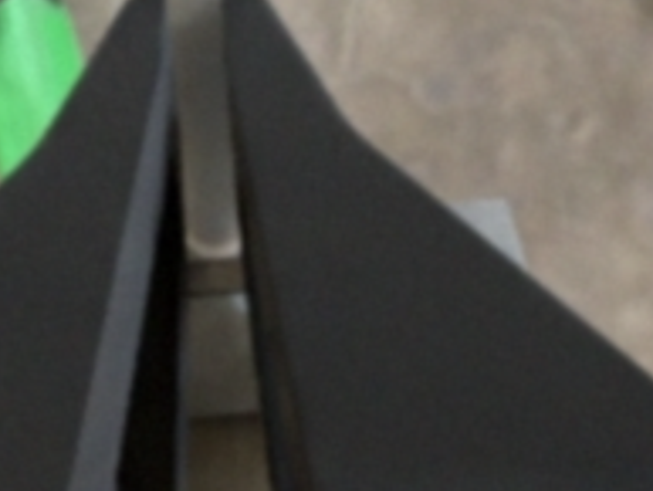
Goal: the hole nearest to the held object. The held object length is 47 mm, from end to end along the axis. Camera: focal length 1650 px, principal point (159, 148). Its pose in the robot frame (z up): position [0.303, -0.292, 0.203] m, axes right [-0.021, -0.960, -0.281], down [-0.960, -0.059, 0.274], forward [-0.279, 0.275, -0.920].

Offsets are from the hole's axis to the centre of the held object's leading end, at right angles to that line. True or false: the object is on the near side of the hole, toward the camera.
False
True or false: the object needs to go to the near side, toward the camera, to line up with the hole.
True
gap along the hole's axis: 0.5 mm
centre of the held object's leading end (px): (218, 258)
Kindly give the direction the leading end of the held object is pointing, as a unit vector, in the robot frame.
[-0.94, 0.02, -0.34]
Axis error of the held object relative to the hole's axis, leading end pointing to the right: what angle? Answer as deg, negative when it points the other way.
-1
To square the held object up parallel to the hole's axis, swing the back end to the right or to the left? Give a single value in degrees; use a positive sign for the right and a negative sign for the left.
-1
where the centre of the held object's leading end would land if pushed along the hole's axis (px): (219, 262)
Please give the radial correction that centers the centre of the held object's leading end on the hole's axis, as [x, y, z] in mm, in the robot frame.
[-0.7, -0.8, 2.0]
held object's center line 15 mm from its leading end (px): (206, 132)
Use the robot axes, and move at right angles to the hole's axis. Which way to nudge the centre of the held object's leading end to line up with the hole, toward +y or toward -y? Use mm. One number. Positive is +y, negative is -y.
-0.8
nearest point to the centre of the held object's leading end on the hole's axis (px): (222, 272)
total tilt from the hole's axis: 1 degree
